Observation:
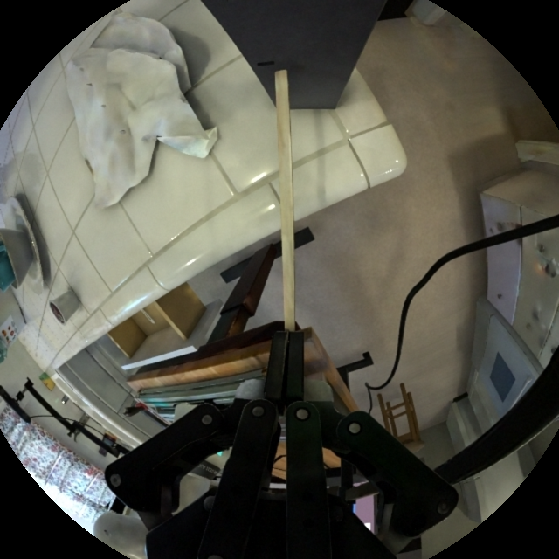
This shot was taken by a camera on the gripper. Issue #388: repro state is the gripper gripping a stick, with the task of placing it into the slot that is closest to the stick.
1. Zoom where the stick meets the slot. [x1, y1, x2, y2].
[230, 50, 330, 150]
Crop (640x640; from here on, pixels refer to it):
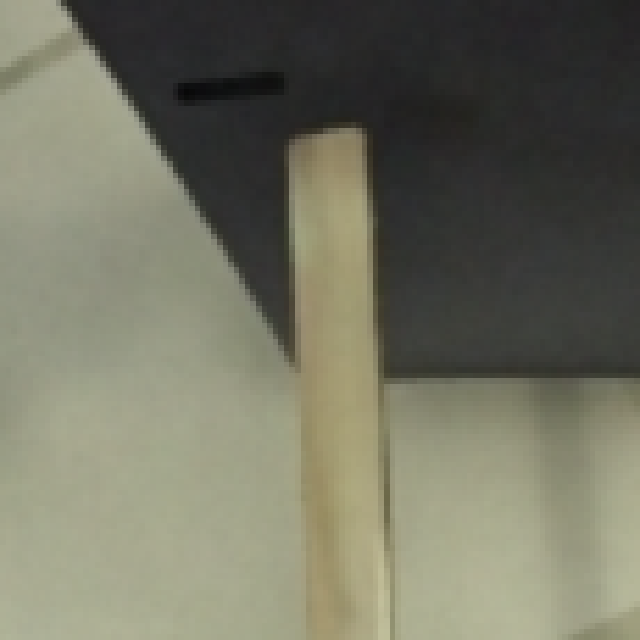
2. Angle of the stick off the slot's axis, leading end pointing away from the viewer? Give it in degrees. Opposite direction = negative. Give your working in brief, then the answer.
If it were straight, the stick would be seen about 64° from end-on
It's seen about 60° from end-on
Its back end leans 64 - 60 = 4° toward the viewer, so its leading end points away from the viewer
Answer: +4
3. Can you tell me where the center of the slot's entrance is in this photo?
[230, 88]
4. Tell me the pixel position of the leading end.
[328, 135]
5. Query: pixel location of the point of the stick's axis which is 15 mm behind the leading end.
[338, 328]
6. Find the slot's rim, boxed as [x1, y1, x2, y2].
[174, 72, 286, 104]
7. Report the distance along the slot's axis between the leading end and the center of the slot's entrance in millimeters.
3.8 mm
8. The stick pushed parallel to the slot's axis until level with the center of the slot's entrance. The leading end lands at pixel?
[325, 89]
